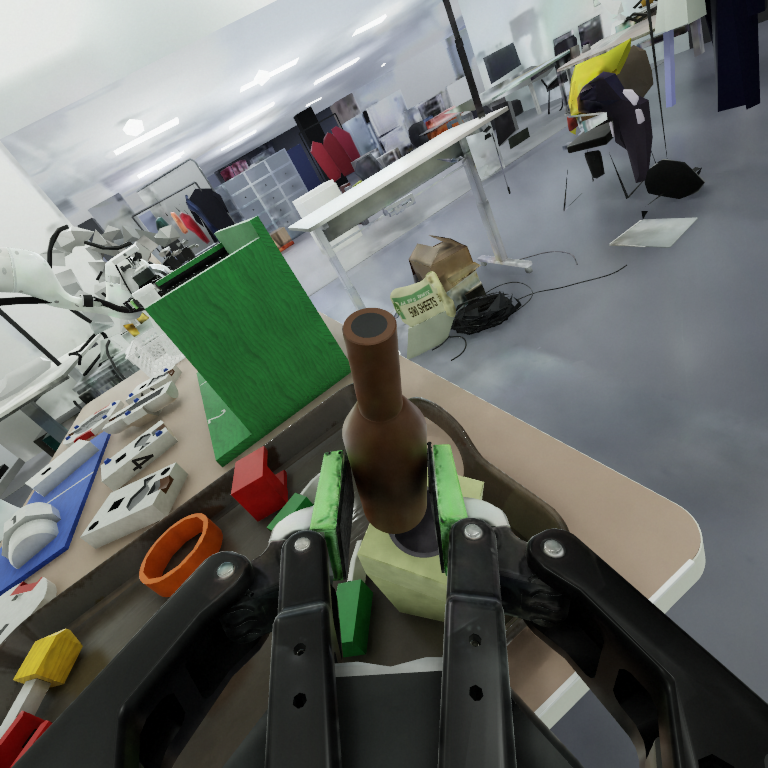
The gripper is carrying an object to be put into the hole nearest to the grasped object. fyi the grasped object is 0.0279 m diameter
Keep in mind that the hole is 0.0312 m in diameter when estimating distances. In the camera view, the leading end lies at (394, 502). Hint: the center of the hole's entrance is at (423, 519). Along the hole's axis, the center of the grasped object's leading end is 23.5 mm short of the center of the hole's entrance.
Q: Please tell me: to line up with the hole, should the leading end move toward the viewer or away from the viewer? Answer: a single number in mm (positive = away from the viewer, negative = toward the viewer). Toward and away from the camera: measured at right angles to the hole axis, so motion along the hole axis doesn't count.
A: 1
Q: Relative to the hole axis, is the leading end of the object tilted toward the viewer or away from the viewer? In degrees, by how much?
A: away, 3°
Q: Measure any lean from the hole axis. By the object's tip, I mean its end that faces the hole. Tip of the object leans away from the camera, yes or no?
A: Yes
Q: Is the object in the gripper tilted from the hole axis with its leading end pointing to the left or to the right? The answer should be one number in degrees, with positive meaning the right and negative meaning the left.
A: -2
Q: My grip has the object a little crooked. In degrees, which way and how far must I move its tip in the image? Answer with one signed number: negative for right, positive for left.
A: -2°
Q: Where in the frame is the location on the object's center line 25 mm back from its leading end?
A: (391, 475)
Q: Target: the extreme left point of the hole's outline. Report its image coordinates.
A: (390, 524)
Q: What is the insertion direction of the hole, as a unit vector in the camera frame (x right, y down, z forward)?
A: [0.12, 0.66, 0.74]
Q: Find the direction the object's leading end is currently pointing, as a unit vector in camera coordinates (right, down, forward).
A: [0.08, 0.64, 0.77]
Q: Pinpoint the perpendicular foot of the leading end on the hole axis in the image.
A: (420, 497)
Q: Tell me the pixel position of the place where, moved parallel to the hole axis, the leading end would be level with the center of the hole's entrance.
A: (399, 524)
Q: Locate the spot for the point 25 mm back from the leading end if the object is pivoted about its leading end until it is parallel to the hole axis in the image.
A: (388, 473)
